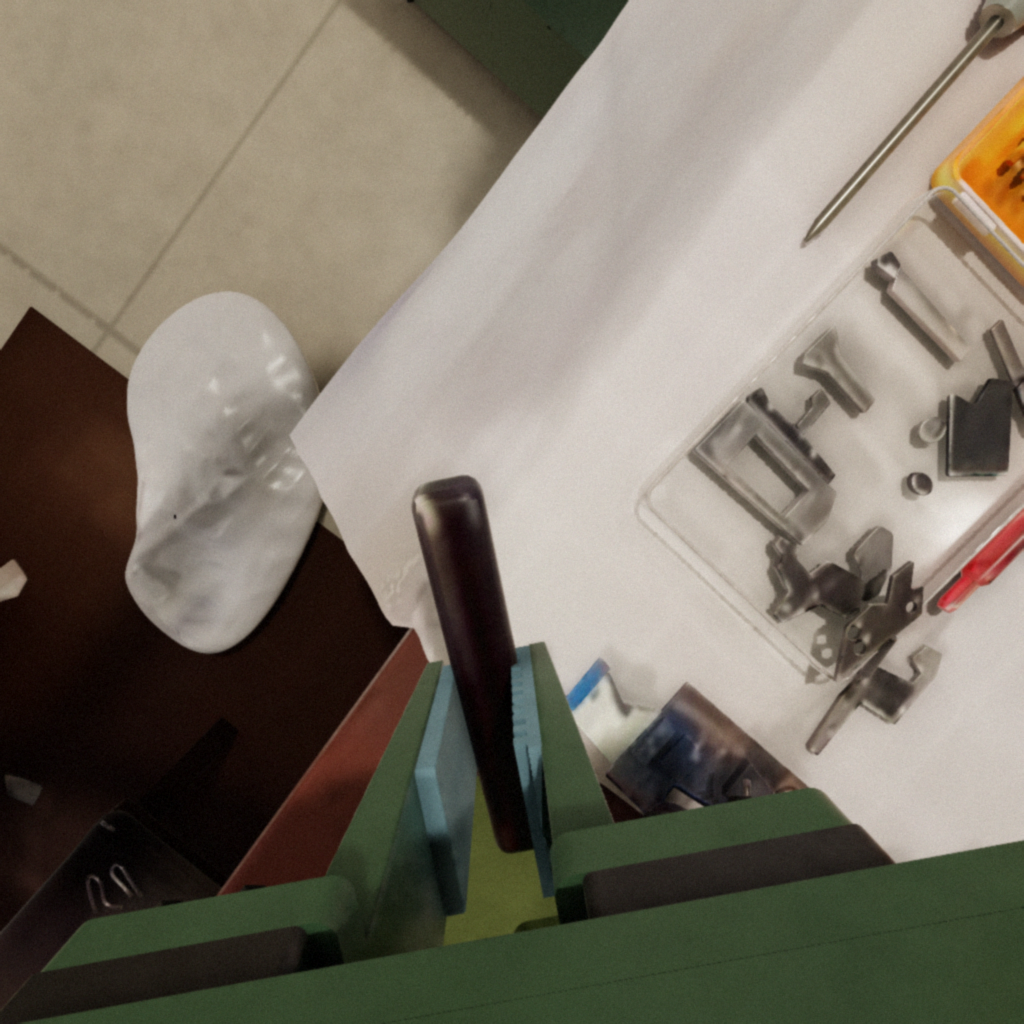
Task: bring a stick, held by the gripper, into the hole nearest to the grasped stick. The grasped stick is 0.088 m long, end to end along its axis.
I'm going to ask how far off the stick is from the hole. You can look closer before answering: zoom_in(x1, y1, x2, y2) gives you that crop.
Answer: zoom_in(290, 560, 750, 1020)
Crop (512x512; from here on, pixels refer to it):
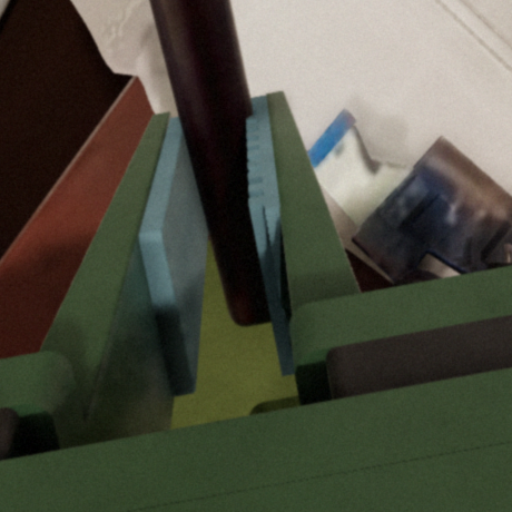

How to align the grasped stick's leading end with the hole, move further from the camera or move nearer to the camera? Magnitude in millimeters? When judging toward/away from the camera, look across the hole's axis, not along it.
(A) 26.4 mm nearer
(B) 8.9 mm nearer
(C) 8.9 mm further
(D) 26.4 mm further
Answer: B

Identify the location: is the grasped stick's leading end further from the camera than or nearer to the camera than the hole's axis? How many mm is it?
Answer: Further, 8.9 mm

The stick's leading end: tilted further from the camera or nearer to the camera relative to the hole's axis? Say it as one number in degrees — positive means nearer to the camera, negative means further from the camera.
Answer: -16

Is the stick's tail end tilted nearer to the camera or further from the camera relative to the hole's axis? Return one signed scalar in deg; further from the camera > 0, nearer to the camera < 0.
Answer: -16
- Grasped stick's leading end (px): x=261, y=310
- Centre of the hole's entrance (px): x=283, y=419
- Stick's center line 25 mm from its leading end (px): x=240, y=217
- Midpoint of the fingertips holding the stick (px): x=229, y=164
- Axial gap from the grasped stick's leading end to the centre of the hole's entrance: 17.5 mm
